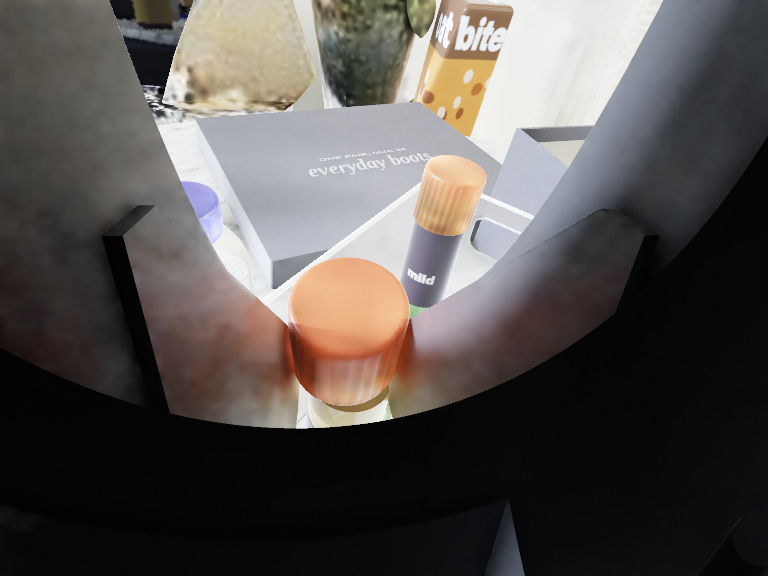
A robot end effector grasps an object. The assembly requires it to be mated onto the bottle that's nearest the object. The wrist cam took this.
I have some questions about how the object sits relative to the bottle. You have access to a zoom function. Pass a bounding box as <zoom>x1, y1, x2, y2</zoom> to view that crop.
<zoom>230, 210, 510, 490</zoom>
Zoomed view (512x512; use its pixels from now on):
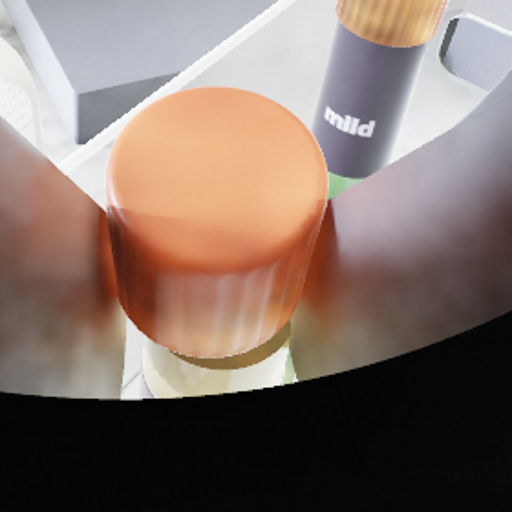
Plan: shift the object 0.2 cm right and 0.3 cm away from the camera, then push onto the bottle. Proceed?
No. Swing the object's upper end 10 deg away from the camera, pivoting on its bottom. Then make that move, and guide it straight on.
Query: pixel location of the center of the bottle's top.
(222, 302)
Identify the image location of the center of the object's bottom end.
(210, 267)
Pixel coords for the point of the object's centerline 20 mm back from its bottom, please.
(218, 176)
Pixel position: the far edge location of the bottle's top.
(229, 244)
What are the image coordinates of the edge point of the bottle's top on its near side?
(214, 369)
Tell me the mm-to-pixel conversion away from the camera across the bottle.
6.1
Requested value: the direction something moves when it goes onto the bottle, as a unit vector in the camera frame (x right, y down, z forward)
[-0.13, 0.72, 0.68]
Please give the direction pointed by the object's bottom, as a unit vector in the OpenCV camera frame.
[-0.11, 0.59, 0.80]
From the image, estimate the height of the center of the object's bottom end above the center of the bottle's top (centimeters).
1.1 cm
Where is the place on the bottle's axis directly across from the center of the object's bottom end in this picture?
(229, 252)
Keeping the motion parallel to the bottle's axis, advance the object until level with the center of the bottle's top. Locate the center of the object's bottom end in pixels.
(204, 317)
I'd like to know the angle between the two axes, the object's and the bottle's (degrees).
10 deg
